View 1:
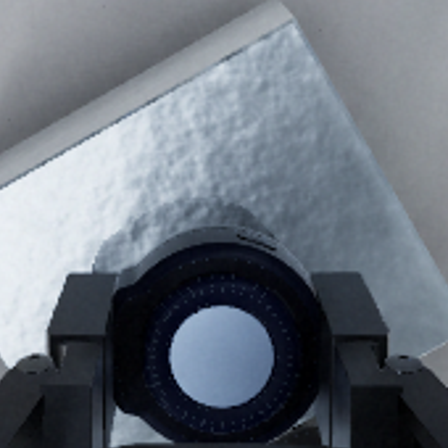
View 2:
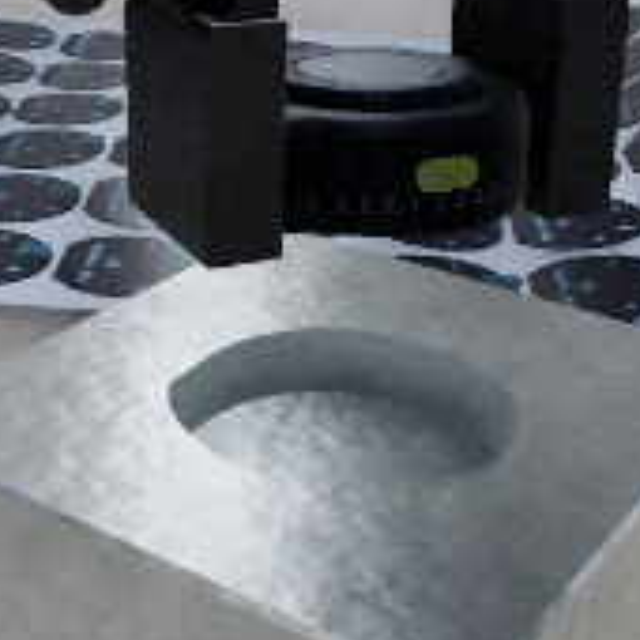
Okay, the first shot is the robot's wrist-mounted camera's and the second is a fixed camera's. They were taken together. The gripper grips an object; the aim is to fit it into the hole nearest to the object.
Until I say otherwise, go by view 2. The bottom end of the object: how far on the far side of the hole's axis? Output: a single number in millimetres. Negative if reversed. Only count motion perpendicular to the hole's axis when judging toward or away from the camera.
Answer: 4.3
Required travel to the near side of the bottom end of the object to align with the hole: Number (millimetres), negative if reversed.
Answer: 4.3
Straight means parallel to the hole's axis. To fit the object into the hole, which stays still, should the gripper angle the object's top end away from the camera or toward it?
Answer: Angle the top end 2 degrees toward the camera.
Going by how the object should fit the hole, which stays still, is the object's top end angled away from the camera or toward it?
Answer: The top end is angled 2 degrees away from the camera.
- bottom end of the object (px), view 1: (212, 323)
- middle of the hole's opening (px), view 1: (191, 292)
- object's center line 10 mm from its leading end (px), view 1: (214, 350)
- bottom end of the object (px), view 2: (360, 192)
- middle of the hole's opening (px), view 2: (342, 400)
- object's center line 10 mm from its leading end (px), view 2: (361, 90)
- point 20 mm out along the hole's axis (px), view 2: (354, 201)
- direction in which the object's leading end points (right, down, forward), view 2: [0.01, 0.99, 0.16]
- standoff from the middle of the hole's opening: 19.5 mm
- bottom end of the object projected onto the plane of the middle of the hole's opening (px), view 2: (348, 380)
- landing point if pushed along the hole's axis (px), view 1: (207, 271)
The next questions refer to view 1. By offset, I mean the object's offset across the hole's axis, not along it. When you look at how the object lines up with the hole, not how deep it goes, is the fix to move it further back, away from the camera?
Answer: Yes
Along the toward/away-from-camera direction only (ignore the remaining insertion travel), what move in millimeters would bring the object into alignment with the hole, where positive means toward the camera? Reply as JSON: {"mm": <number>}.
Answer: {"mm": -3.2}
